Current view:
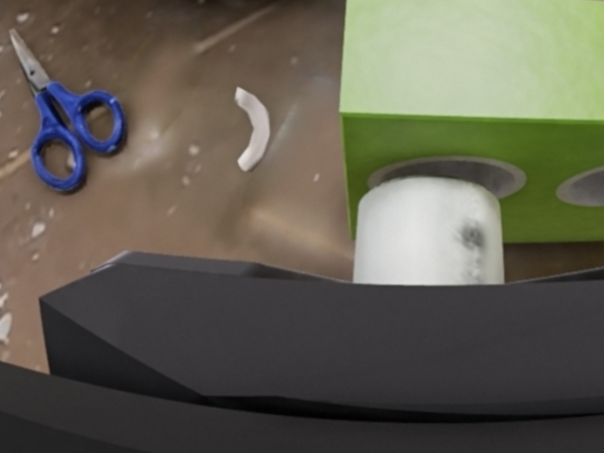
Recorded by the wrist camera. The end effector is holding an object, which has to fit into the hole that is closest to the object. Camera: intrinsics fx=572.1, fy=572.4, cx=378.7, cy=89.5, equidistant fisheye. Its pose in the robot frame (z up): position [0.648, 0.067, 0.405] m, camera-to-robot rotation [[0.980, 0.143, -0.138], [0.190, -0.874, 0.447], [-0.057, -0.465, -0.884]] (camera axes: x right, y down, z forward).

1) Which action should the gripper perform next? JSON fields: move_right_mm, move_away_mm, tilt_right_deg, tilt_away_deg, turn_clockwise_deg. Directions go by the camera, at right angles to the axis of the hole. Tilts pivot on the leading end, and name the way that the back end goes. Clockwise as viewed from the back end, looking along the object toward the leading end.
{"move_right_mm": 4.5, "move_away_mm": 5.7, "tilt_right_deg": 0, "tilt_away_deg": 10, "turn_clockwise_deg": 0}
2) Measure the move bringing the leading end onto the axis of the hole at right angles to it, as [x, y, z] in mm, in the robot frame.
[4.6, 0.8, -5.5]
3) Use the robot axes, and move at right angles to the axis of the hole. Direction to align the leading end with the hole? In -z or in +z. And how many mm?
5 mm -z
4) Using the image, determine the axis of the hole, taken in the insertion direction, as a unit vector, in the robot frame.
[-0.17, 0.99, 0.00]
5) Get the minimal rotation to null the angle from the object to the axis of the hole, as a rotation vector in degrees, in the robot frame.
[10, 2, 1]
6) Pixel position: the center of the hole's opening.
(446,184)
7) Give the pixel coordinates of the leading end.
(429,205)
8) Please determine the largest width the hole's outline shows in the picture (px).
136
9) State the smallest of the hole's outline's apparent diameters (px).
43
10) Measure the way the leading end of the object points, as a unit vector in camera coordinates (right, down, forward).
[0.05, -0.79, 0.61]
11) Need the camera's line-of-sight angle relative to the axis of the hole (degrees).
72
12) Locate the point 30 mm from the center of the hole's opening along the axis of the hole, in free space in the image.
(448,301)
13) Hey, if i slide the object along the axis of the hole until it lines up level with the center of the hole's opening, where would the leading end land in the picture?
(429,177)
